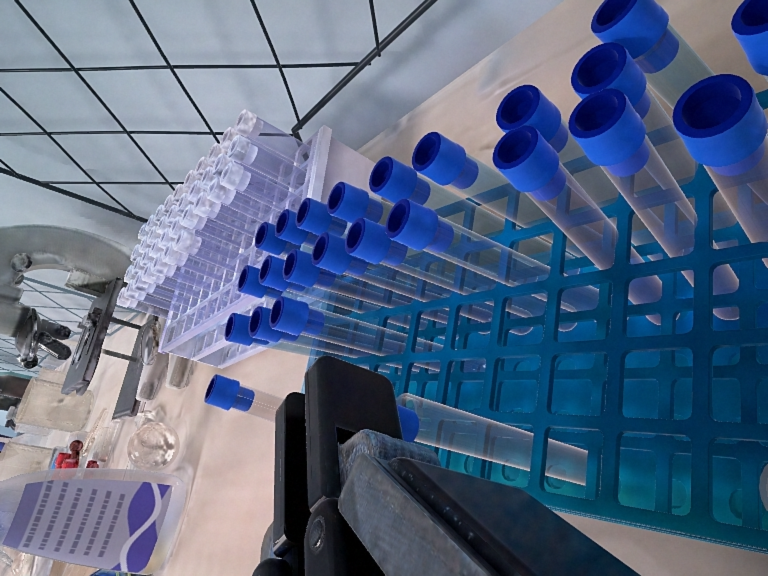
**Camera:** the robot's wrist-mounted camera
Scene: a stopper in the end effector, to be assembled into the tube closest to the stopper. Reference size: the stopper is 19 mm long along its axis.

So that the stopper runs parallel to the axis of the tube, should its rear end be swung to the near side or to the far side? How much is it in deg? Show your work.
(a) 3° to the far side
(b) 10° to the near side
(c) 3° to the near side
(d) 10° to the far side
Leading end at (409, 430)
10 mm back along its center line: (376, 418)
If it were straight, that would be at (379, 422)
The difference has a component of 4.3 px to the far side
At about 2.38 px/mm, that's 4.3 / 2.38 = 1.8 mm
Its rear end leans asin(1.8 / 10) = 10° that way, so its leading end points to the near side
=> b
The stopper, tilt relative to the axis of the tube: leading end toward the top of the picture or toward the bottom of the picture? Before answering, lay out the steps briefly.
Leading end at (409, 430)
10 mm back along its center line: (376, 418)
If it were straight, that would be at (379, 422)
The difference has a component of 3.1 px toward the top of the picture
At about 4.09 px/mm, that's 3.1 / 4.09 = 0.8 mm
Its rear end leans asin(0.8 / 10) = 5° that way, so its leading end points toward the bottom of the picture
=> down
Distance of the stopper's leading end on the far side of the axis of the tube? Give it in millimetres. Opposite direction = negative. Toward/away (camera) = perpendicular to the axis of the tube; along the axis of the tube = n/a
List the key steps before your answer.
Leading end at (409, 430), tube at (402, 414)
Gap along the axis ≈ 1.7 mm
Pushed straight in, it lands at (414, 431)
Its miss has a component of 15.5 px to the near side
Scale that way ≈ 2.41 px/mm
Offset = 15.5 / 2.41 = 6.4 mm
=> -6.4
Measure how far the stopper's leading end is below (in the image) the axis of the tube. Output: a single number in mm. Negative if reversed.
3.4
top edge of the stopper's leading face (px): (415, 411)
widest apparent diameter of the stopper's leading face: 39 px
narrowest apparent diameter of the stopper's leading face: 19 px
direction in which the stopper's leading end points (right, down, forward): [0.84, 0.40, 0.37]
